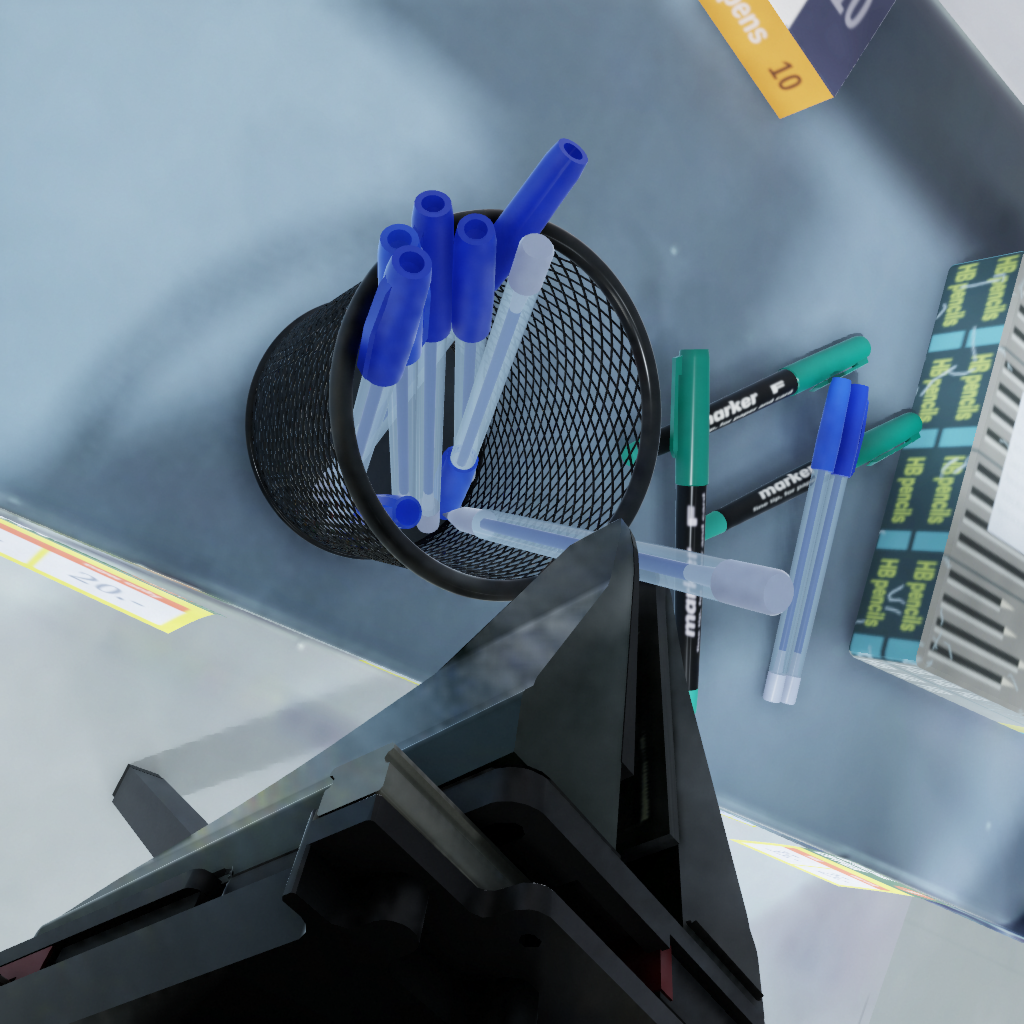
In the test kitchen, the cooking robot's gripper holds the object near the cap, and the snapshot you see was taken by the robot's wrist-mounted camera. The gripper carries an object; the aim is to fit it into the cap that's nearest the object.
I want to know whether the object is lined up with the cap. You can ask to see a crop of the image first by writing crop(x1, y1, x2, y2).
crop(380, 470, 530, 620)
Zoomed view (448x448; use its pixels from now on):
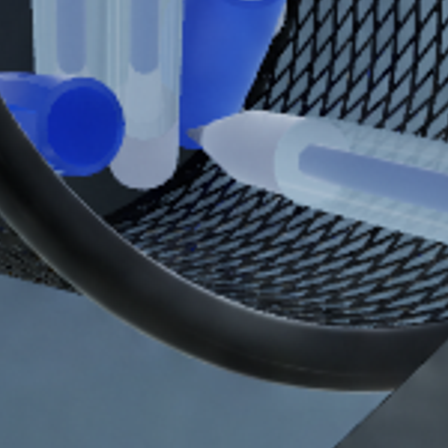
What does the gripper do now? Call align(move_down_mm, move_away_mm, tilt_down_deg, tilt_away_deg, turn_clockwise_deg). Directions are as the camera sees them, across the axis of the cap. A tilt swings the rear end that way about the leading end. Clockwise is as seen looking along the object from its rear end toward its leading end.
align(0.1, -3.2, -4, 4, 0)
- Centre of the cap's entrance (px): [82, 126]
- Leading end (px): [189, 132]
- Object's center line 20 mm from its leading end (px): [287, 155]
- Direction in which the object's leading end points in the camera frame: [-0.48, -0.10, 0.87]
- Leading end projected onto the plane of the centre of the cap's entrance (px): [112, 127]
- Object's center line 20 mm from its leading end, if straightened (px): [304, 139]
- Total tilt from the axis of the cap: 6°
